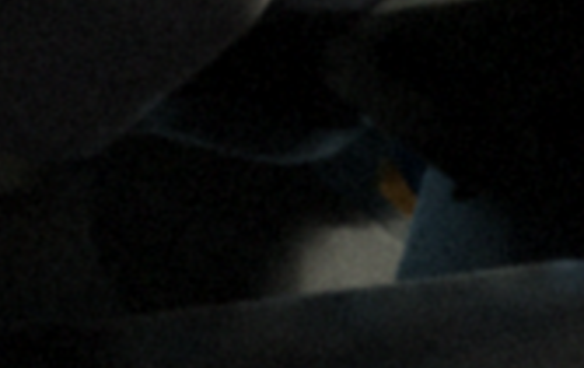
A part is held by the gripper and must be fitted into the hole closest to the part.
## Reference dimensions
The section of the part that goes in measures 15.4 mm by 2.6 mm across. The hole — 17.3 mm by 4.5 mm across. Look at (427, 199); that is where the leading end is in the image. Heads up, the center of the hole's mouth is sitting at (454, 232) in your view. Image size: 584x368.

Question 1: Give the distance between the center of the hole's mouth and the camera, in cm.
18.9 cm
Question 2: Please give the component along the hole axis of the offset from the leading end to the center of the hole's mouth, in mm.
1.7 mm
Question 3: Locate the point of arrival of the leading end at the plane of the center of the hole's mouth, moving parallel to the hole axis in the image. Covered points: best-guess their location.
(416, 209)
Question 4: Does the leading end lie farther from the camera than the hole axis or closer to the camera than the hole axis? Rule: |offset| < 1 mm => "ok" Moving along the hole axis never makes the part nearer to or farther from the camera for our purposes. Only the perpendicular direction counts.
closer
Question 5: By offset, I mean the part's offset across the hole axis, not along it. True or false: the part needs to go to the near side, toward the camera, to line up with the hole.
False
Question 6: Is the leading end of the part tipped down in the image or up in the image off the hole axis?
up
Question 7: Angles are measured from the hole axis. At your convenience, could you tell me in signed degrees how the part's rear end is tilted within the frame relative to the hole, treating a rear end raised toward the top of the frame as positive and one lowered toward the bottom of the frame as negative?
-5°
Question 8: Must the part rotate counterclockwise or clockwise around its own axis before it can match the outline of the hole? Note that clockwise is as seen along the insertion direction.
counterclockwise
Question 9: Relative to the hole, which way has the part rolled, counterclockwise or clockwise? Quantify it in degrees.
clockwise, 10 deg
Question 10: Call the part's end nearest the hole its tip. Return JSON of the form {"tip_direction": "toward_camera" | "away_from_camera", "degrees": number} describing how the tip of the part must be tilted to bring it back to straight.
{"tip_direction": "toward_camera", "degrees": 4}
